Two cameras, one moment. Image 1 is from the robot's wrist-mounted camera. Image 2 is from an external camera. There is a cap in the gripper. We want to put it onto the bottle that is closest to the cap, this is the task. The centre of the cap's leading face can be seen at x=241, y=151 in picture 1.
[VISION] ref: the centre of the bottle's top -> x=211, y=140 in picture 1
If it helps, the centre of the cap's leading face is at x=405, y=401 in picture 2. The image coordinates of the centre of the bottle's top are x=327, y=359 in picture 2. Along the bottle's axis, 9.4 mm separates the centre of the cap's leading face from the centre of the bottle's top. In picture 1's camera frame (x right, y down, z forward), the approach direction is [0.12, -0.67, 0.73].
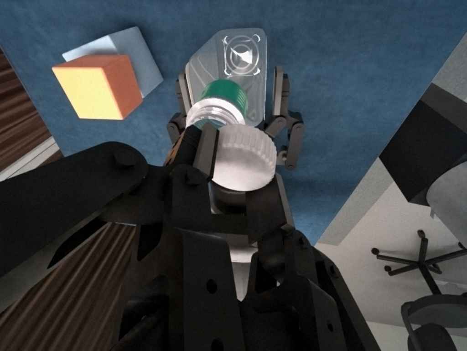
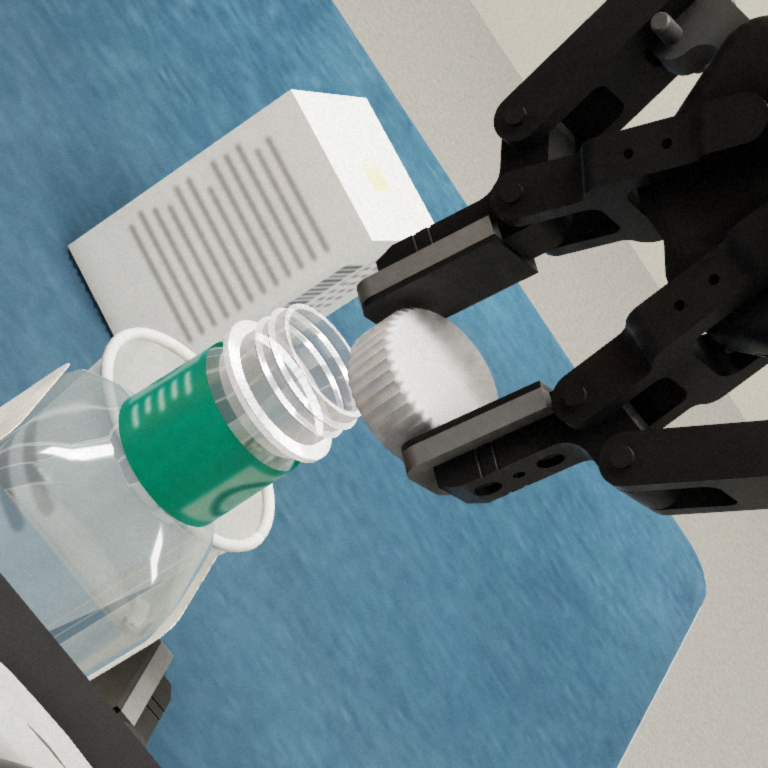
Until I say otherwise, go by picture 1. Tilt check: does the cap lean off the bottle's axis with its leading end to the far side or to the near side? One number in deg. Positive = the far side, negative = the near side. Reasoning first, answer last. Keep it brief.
If it were straight, the cap would be seen about 36° from end-on
It's seen about 47° from end-on
Its rear end leans 47 - 36 = 11° to the far side, so its leading end points to the near side
So: -11

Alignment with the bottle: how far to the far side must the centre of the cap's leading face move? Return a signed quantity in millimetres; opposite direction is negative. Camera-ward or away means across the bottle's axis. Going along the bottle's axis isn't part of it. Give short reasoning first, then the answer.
Picture 1: leading end at x=241, y=151, bottle at x=211, y=140
Picture 2: leading end at x=405, y=401, bottle at x=327, y=359
Let g be the gap along the axis, d the offset away from picture 1's camera, and s the offset to the right in picture 1
s ≈ 17.4 mm
In picture 1 it looks -0.5 mm out along the axis: 0.58 g + 0.81 d - 0.1 s = -0.5
In picture 2 it looks 9.9 mm out along the axis: 0.91 g - 0.4 d - 0.04 s = 9.9
Solving: g = 9.4 mm, d = -5.2 mm
So: 5.2
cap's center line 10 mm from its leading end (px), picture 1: x=238, y=165
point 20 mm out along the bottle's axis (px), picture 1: x=203, y=162
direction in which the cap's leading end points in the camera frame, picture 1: [0.18, -0.79, 0.59]
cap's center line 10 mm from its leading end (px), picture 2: x=434, y=381
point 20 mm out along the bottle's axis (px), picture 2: x=394, y=316
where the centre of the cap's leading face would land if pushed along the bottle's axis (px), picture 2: x=373, y=421
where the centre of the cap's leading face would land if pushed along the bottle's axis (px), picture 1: x=242, y=141

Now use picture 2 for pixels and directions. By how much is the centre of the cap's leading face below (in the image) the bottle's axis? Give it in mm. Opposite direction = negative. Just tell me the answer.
17.8
